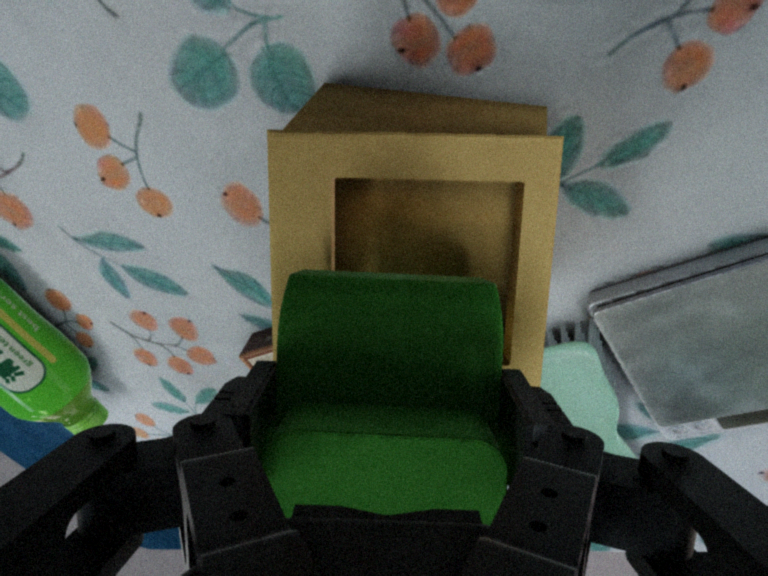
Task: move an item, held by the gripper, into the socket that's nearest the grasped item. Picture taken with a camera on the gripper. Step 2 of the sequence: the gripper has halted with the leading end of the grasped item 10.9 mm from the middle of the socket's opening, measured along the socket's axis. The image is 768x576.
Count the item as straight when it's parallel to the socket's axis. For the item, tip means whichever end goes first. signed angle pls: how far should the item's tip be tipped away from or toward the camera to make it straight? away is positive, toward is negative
-8°
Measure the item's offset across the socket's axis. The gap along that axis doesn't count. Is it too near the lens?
No
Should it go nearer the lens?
Yes
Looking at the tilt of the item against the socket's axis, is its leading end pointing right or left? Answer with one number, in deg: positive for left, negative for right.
1
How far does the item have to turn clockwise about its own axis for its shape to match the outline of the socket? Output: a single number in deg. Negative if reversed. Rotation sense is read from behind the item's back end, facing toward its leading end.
-1
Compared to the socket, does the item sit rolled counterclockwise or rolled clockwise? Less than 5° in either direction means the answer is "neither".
neither
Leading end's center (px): (388, 363)
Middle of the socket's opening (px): (424, 275)
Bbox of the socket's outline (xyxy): [331, 177, 524, 365]
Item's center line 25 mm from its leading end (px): (387, 382)
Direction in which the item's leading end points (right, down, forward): [0.01, -0.09, 1.00]
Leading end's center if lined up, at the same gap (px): (426, 281)
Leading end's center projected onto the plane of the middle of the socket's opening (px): (388, 352)
